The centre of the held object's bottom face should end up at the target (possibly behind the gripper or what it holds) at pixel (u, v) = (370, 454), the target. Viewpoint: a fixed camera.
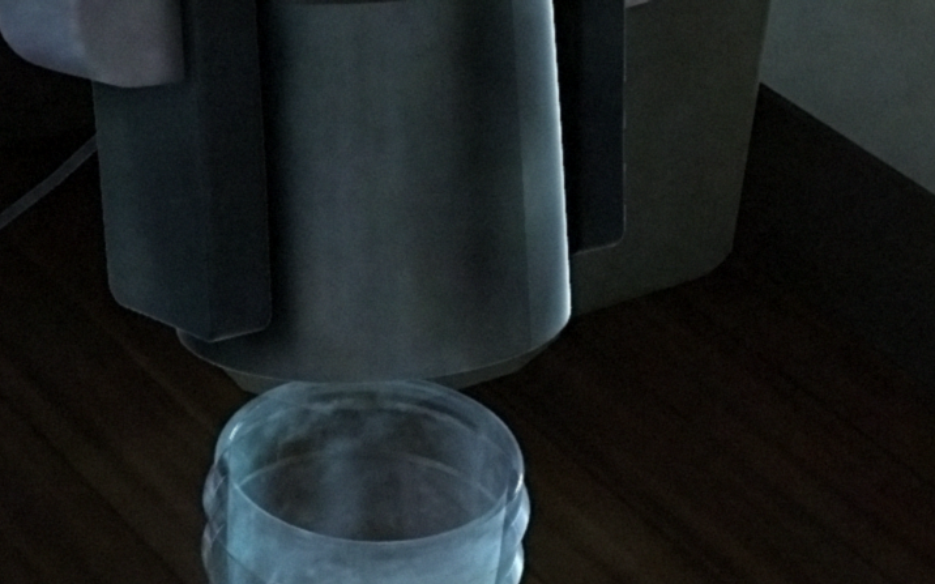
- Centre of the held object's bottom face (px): (374, 322)
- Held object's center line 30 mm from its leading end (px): (360, 51)
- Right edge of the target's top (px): (526, 466)
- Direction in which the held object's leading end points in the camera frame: [0.04, 0.94, 0.34]
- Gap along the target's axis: 15 mm
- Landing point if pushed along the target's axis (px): (365, 438)
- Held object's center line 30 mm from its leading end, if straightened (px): (394, 77)

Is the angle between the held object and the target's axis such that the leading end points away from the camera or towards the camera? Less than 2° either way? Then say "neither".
Towards

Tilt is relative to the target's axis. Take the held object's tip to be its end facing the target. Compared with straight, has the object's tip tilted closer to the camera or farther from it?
Closer to the camera.

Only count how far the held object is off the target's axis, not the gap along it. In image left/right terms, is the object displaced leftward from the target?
Yes

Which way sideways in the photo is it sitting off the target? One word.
left

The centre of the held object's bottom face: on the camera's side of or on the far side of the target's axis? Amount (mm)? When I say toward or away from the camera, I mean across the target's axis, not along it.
Far side, 3 mm

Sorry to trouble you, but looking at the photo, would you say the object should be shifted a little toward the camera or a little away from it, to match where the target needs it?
toward

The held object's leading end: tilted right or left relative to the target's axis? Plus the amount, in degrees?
Right, 7°

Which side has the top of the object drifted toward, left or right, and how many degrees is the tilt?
Left, 7°
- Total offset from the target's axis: 3 mm
